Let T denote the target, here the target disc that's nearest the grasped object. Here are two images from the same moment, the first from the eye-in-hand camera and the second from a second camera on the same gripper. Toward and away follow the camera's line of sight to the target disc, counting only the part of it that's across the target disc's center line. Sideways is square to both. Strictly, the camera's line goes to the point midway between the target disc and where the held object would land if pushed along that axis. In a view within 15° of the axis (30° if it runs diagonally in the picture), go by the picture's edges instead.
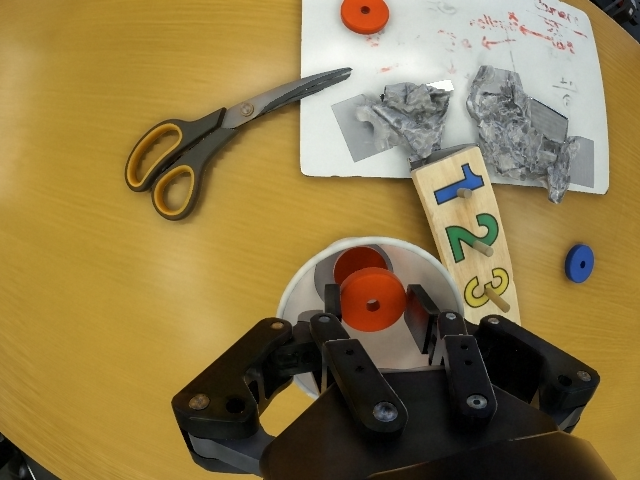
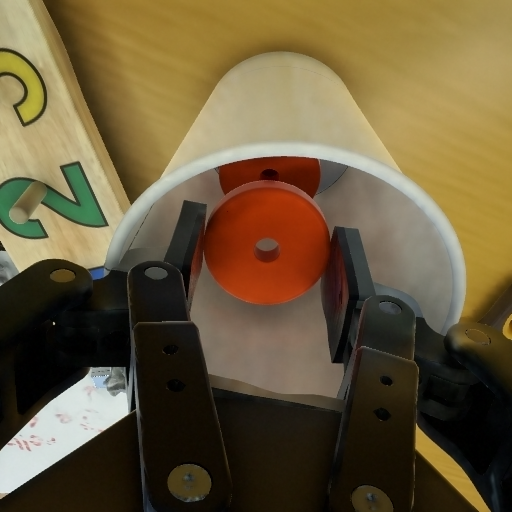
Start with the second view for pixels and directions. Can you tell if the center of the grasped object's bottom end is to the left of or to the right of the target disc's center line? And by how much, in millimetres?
Left, 0.8 mm
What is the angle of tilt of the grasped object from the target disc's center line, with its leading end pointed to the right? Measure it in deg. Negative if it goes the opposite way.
-1.3
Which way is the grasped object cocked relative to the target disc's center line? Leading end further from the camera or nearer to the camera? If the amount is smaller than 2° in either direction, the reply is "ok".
Further
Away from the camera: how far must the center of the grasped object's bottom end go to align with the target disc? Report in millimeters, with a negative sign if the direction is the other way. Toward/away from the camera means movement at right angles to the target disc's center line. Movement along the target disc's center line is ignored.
+2.0
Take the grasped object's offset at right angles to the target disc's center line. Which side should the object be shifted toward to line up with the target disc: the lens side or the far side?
the far side
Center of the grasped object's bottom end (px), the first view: (370, 296)
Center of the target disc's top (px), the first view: (361, 274)
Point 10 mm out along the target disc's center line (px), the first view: (362, 278)
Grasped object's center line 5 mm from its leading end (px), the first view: (371, 300)
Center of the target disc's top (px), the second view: (269, 179)
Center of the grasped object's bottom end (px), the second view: (266, 237)
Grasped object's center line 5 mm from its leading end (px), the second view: (266, 244)
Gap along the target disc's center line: 40.2 mm
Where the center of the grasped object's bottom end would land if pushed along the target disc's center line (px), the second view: (267, 174)
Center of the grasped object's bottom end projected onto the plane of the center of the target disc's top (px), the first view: (362, 277)
